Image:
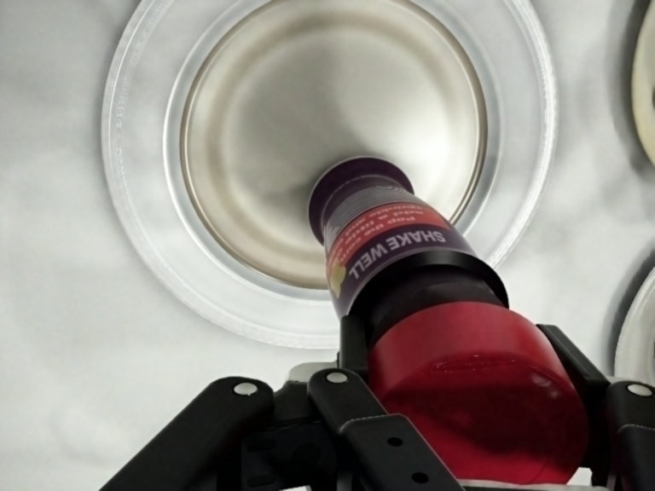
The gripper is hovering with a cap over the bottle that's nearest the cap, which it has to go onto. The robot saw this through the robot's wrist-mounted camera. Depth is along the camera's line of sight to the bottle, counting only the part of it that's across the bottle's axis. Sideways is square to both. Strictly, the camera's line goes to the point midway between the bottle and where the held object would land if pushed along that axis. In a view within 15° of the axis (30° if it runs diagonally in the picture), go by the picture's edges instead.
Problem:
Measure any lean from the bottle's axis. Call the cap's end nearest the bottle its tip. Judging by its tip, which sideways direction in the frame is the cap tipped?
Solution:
Right
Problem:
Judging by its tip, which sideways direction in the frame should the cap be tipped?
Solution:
Left
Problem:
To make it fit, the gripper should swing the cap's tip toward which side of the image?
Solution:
Left
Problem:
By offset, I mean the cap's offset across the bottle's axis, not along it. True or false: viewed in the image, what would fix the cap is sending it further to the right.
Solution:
True
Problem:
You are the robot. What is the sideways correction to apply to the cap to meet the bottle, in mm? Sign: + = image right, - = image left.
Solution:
+0.7 mm
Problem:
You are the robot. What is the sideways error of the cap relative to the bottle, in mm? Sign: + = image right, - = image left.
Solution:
-0.7 mm
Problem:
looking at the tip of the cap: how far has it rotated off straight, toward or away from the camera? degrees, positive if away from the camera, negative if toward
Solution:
+6°
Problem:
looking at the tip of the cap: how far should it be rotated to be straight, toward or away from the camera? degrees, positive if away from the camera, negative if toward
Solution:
-6°
